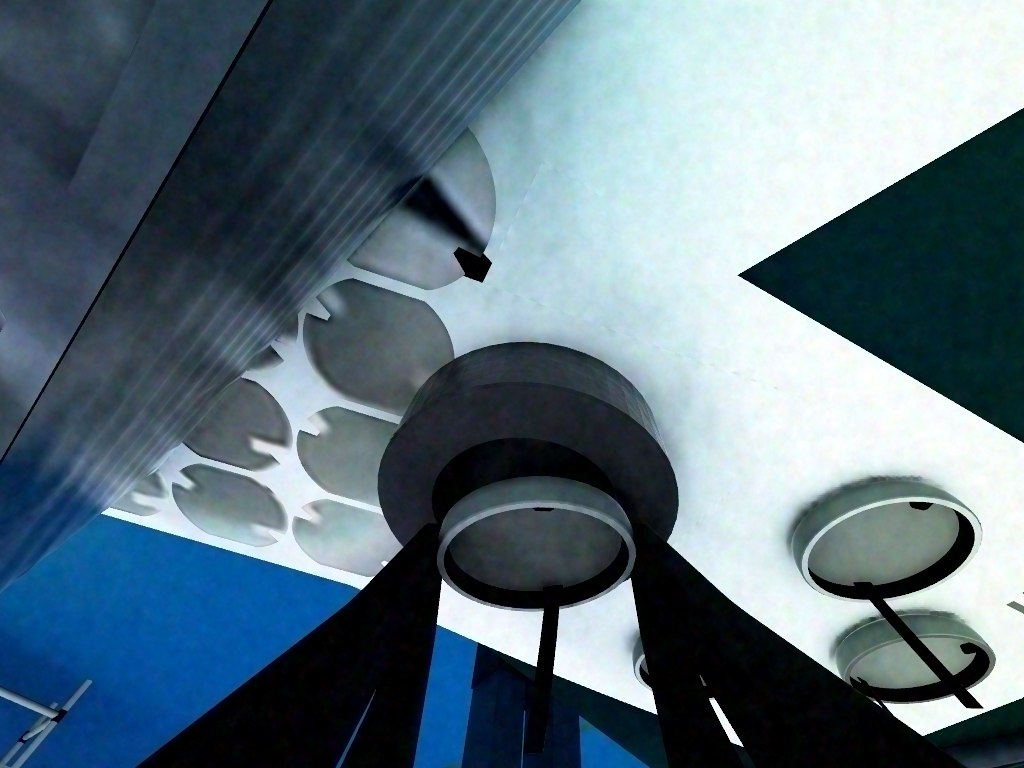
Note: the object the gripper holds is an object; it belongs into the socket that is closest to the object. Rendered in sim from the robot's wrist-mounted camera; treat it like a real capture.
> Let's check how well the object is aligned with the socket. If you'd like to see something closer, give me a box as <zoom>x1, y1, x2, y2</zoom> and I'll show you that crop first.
<zoom>260, 248, 780, 768</zoom>
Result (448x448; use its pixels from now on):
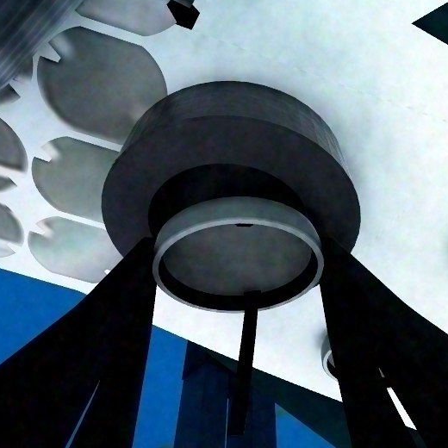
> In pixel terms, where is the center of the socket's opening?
(227,227)
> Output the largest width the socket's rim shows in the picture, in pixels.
162
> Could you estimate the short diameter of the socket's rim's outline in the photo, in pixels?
116
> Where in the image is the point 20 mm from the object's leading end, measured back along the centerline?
(240,313)
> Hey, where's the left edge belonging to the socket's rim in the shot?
(148,221)
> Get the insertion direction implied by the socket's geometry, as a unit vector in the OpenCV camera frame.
[0.09, -0.50, 0.86]
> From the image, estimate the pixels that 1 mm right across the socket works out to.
3.2
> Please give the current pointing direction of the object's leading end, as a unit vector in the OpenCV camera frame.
[-0.01, -0.60, 0.80]
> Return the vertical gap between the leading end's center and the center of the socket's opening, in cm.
0.61
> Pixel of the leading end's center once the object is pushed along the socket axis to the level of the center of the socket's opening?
(237,228)
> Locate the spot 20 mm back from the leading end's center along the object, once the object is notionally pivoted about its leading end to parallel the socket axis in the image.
(232,308)
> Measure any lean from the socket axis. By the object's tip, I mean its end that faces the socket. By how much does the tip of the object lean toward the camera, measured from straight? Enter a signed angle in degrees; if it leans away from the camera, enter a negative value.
6.9°
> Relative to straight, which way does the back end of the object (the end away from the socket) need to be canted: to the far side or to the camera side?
Camera side
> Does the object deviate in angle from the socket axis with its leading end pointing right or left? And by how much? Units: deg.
5.7° left
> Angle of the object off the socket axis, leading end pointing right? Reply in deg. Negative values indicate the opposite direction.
-5.7
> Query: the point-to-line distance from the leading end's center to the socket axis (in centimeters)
0.31
